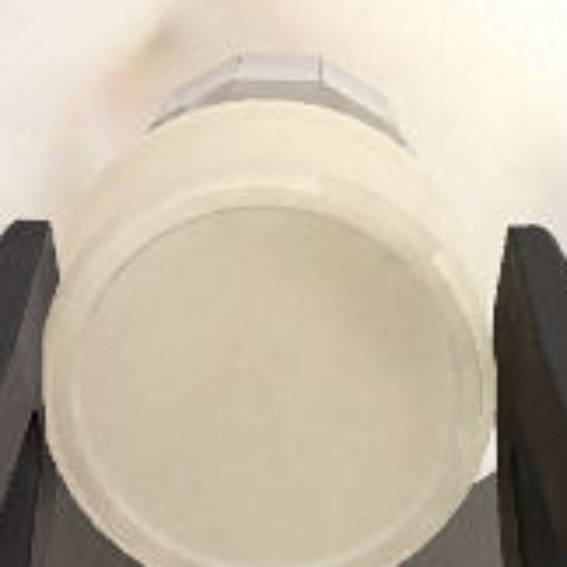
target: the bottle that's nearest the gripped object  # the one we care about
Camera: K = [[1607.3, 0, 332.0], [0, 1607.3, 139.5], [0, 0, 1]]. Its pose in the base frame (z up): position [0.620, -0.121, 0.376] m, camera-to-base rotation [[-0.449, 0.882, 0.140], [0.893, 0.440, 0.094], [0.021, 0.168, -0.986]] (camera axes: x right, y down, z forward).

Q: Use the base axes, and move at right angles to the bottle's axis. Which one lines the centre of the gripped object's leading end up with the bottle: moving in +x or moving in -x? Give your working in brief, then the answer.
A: Move right ≈ 0.3 mm, along [-0.45, 0.89, 0.00]
Move down in the image ≈ -5.1 mm, along [0.89, 0.45, 0.00]
x: 0.3 × -0.45 + -5.1 × 0.89 = -4.7 mm
=> -x
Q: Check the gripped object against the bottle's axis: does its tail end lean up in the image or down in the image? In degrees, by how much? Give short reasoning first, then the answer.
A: Leading end at (270, 304)
20 mm back along its center line: (267, 374)
If it were straight, that would be at (266, 370)
The difference has a component of 4.6 px down in the image
At about 11.7 px/mm, that's 4.6 / 11.7 = 0.4 mm
Its tail end leans asin(0.4 / 20) = 1° that way, so its leading end points up in the image
=> 1° down
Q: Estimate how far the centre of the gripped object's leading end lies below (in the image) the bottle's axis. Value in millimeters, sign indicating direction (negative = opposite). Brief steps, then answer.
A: Leading end at (270, 304), bottle at (273, 239)
Gap along the axis ≈ 5.4 mm
Pushed straight on, it lands at (271, 289)
Its miss has a component of 50.5 px down in the image
Scale that way ≈ 9.98 px/mm
Offset = 50.5 / 9.98 = 5.1 mm
=> 5.1
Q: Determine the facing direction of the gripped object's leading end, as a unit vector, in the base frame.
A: [-0.02, -0.01, -1.00]
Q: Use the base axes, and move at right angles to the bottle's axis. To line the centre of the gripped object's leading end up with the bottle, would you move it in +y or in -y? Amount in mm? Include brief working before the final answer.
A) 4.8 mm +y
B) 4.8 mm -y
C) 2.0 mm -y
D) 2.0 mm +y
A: Move right ≈ 0.3 mm, along [-0.45, 0.89, 0.00]
Move down in the image ≈ -5.1 mm, along [0.89, 0.45, 0.00]
y: 0.3 × 0.89 + -5.1 × 0.45 = -2.0 mm
=> C
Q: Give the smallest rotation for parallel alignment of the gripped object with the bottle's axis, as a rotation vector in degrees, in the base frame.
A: [1, -1, 0]
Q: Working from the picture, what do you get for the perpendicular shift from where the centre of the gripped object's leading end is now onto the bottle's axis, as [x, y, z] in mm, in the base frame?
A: [-4.6, -2.0, 0.0]
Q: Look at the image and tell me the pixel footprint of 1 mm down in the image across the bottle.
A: 10.0
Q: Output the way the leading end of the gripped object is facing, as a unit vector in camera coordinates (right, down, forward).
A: [-0.03, -0.19, 0.98]
